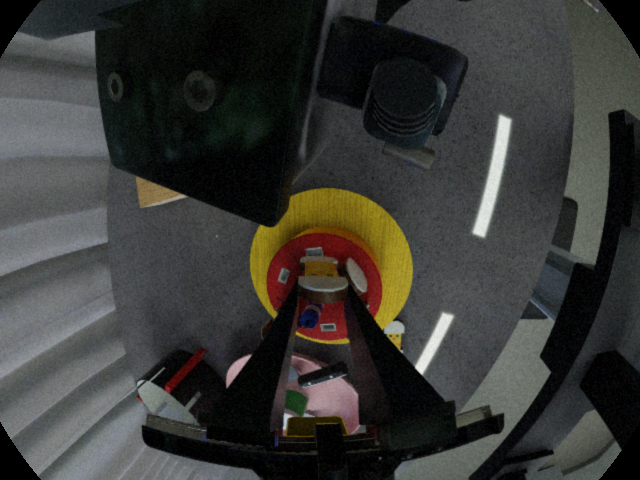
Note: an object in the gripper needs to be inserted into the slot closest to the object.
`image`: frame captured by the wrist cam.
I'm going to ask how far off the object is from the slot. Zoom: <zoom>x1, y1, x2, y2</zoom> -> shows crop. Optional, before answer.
<zoom>270, 200, 370, 300</zoom>
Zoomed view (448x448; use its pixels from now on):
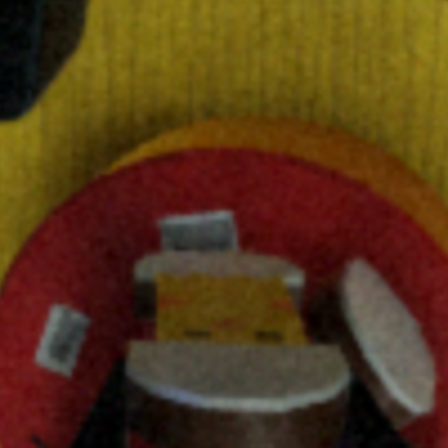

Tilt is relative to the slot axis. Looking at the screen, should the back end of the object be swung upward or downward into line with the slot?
downward

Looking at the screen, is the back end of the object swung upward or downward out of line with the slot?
upward

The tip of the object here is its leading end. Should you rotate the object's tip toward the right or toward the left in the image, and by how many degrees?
Toward the right, 15°

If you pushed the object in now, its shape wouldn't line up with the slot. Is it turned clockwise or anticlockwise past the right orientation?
It's turned clockwise past it.

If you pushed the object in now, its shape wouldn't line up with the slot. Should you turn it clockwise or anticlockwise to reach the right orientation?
Turn it anticlockwise.

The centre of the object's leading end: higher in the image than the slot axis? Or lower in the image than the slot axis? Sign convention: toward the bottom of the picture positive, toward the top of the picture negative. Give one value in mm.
1.6

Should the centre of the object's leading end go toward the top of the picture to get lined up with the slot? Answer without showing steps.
yes
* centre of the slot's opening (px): [198, 235]
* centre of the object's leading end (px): [209, 252]
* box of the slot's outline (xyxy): [165, 216, 232, 253]
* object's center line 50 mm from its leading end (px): [226, 337]
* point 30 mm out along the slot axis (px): [156, 285]
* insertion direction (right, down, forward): [0.20, -0.22, 0.95]
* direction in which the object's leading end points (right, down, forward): [-0.06, -0.17, 0.98]
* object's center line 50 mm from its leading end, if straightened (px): [132, 354]
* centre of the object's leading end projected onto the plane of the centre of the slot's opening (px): [216, 244]
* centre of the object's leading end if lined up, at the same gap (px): [191, 243]
